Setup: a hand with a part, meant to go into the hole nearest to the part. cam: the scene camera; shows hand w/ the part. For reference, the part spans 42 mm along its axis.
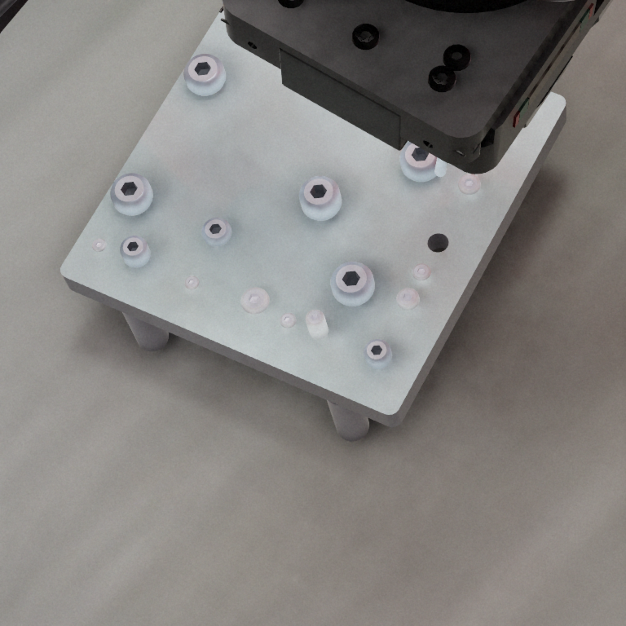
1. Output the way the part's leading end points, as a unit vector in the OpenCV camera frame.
[-0.02, 0.33, 0.94]

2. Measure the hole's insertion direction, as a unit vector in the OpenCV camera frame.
[0.14, 0.43, 0.89]

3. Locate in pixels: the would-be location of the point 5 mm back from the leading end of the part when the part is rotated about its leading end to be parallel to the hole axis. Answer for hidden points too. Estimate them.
(438, 163)

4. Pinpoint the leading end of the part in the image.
(440, 172)

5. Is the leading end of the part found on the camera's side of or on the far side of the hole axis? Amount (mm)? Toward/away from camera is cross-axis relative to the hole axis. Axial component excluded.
Far side, 9.7 mm

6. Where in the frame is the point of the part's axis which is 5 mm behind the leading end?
(441, 165)

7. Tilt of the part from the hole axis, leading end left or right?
Left

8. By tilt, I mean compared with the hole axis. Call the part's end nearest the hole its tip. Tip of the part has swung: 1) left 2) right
1

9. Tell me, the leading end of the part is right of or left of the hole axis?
Right

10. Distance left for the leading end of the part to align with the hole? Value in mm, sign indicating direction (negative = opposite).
4.0

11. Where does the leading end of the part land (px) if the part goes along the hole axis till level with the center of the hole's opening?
(446, 211)

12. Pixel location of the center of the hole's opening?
(438, 242)
